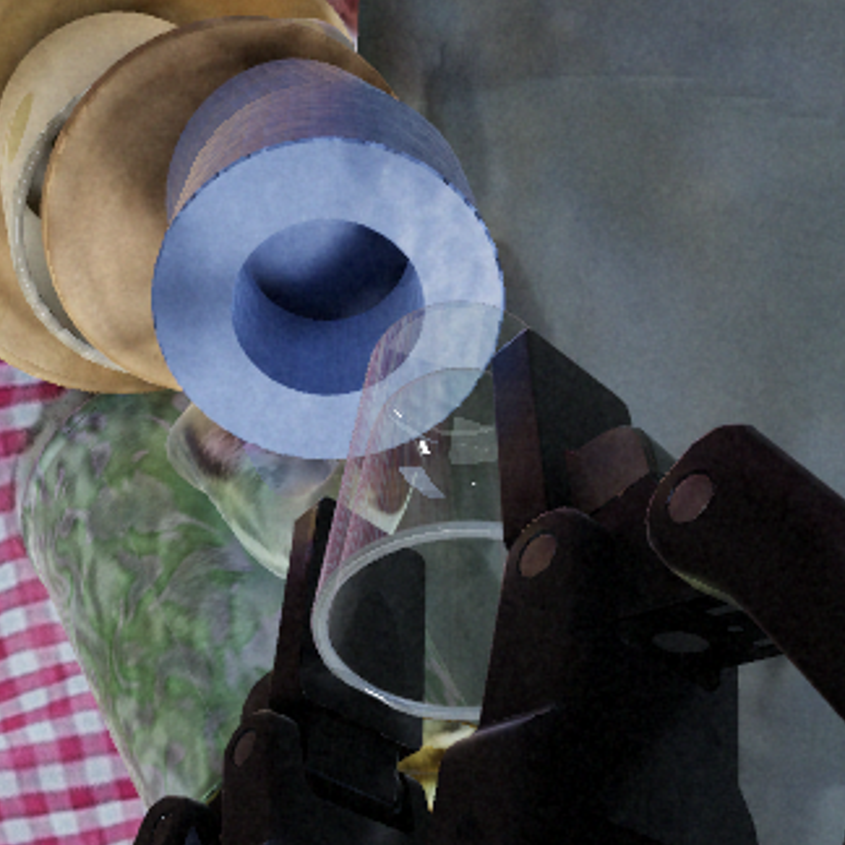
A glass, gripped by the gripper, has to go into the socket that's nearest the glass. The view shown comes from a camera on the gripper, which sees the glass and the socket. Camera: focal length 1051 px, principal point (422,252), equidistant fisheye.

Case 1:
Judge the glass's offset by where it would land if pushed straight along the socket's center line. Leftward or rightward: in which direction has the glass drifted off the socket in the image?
Rightward
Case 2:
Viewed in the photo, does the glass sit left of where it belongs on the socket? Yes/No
No
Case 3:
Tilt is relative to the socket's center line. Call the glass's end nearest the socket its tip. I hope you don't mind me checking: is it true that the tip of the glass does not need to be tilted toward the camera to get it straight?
Yes
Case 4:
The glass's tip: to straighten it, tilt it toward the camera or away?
Away, by 7°.
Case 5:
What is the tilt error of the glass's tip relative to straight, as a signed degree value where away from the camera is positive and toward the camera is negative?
-7°
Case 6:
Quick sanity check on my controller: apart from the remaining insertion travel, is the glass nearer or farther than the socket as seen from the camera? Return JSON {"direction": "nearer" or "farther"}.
{"direction": "farther"}
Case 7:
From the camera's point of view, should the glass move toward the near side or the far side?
Toward the near side.
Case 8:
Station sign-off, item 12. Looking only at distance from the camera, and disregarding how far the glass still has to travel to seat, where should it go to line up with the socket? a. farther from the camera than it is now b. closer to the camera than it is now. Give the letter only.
b
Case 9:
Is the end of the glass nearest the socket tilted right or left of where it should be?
right
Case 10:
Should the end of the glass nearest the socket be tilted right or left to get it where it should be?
left
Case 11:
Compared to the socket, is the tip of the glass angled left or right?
Right.
